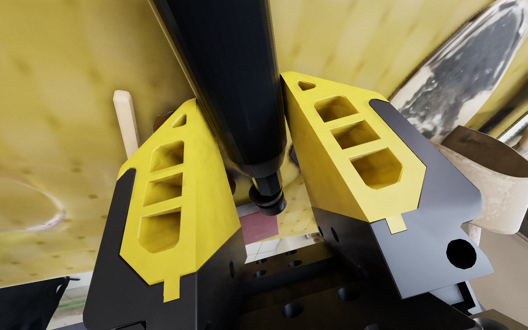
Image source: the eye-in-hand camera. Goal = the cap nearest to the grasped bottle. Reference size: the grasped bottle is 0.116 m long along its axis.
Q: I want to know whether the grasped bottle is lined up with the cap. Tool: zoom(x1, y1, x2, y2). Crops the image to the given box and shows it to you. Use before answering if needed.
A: zoom(210, 100, 340, 230)
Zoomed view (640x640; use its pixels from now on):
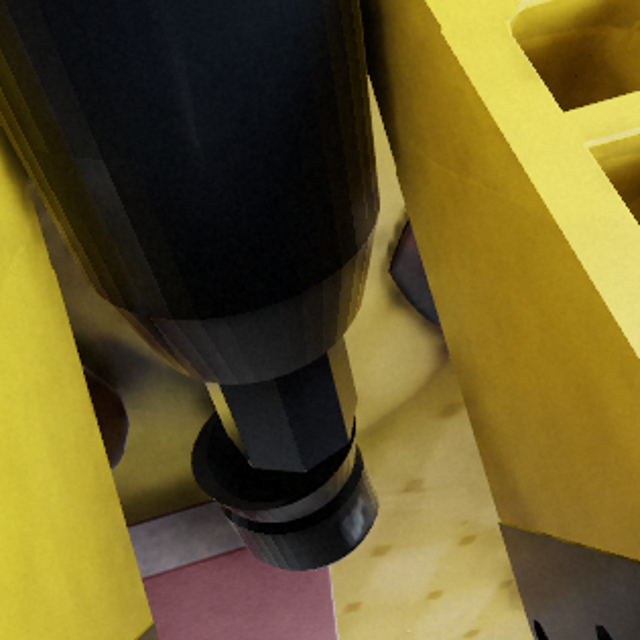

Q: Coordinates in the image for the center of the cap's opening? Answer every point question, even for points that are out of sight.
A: (273, 440)

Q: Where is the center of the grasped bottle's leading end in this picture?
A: (292, 417)

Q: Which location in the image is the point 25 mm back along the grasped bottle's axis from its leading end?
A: (255, 295)

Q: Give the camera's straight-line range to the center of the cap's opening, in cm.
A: 13.6 cm

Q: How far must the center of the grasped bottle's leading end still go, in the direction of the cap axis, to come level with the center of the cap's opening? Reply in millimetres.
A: 10.1 mm

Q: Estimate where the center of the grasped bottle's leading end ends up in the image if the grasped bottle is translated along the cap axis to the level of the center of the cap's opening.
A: (309, 455)

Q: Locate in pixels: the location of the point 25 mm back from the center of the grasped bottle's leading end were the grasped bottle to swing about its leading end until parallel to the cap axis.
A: (241, 299)

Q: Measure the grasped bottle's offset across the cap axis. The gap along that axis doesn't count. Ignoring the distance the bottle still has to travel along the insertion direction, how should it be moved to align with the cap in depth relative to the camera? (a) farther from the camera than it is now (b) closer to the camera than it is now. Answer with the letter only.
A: a

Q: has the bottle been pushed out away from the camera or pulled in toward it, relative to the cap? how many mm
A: pulled in toward the camera, 5.3 mm

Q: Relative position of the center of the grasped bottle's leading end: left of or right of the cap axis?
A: right

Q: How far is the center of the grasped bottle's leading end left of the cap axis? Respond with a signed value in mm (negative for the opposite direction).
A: -4.0
